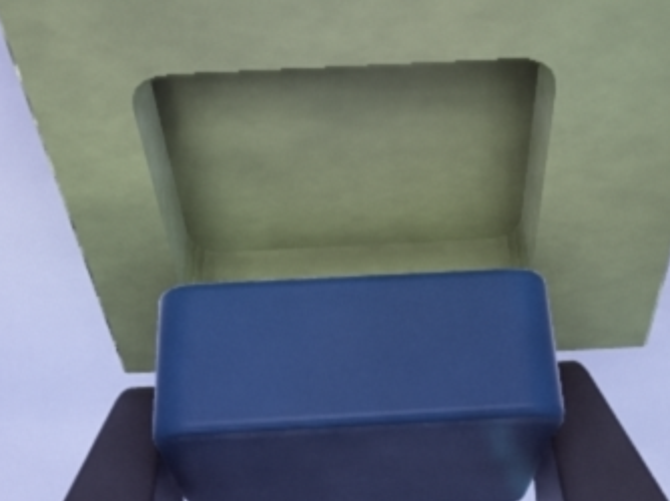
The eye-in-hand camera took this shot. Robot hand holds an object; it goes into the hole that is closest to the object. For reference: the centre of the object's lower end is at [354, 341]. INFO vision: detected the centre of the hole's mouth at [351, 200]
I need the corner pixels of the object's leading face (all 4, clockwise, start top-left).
[153, 282], [550, 263], [507, 387], [200, 403]
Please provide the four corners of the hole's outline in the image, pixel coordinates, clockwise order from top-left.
[124, 76], [560, 56], [528, 296], [186, 314]
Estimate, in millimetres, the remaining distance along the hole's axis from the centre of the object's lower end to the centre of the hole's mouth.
7.0 mm
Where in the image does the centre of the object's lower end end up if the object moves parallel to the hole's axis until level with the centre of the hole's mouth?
[352, 278]
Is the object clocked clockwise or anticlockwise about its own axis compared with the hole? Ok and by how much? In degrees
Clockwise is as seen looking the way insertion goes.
1 deg clockwise
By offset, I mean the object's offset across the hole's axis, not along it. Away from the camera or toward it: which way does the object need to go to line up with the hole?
toward
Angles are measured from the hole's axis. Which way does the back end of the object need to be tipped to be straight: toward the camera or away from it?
The back end needs to be tipped toward the camera.
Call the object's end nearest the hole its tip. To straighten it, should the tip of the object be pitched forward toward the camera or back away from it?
The tip should be pitched back away from the camera.
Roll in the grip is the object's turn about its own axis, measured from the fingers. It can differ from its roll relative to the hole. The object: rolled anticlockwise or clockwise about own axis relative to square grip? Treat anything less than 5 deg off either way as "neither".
neither
